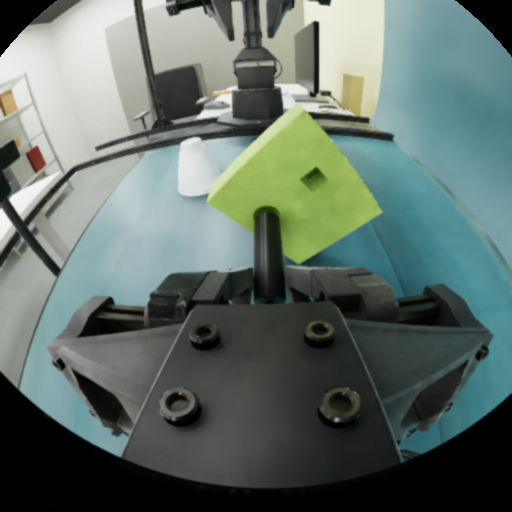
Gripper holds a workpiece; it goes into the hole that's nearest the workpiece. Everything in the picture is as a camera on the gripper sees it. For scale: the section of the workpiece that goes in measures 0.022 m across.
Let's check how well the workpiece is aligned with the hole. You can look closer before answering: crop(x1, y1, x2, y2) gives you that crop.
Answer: crop(200, 200, 330, 330)
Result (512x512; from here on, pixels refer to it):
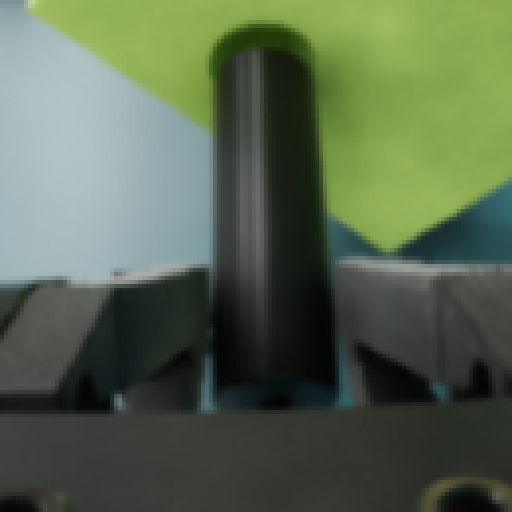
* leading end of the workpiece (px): x=263, y=81
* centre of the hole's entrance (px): x=262, y=66
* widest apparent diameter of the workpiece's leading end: 103 px
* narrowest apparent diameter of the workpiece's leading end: 68 px
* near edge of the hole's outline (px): x=260, y=22
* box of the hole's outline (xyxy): [208, 22, 316, 106]
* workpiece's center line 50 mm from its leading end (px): x=272, y=288
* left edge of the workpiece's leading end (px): x=212, y=84
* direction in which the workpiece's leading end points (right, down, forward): [0.00, -0.84, 0.55]
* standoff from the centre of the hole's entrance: 2.5 mm
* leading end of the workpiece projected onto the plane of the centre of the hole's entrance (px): x=263, y=74

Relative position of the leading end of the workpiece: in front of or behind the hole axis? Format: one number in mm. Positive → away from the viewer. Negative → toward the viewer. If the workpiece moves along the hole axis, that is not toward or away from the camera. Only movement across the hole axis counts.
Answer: 2.3

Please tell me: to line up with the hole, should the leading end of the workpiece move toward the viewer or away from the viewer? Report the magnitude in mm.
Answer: toward, 2.3 mm

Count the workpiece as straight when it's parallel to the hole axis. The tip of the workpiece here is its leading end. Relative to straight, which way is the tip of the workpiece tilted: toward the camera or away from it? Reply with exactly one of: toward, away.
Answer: toward
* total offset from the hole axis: 2.3 mm
